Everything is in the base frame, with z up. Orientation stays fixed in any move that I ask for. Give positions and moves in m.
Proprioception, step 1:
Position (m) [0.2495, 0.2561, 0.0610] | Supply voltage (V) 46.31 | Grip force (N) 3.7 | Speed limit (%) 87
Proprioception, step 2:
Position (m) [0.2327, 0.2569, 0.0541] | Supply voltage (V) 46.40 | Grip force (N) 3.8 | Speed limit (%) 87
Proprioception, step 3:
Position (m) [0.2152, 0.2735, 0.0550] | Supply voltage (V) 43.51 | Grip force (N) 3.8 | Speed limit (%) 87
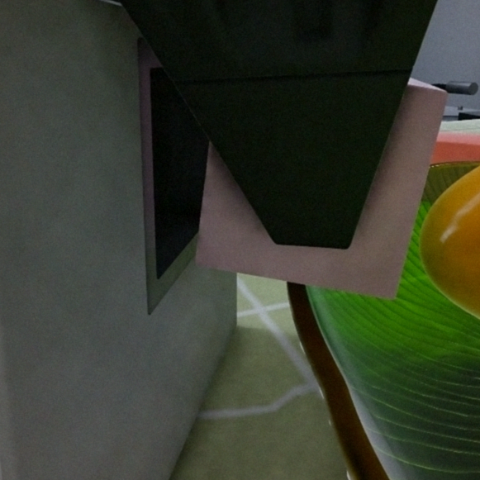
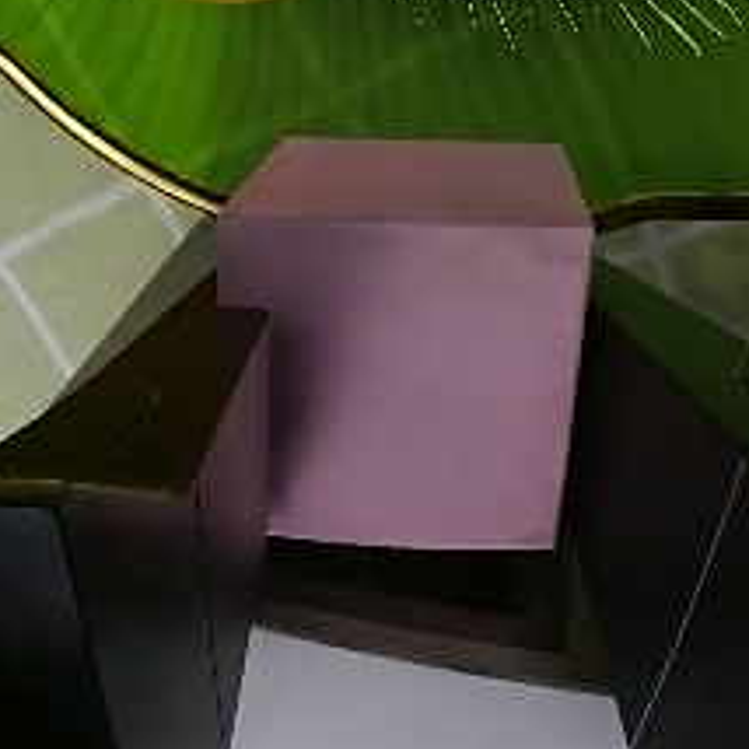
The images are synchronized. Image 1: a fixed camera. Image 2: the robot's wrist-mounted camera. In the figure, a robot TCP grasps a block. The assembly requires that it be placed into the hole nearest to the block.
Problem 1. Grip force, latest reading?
3.8 N
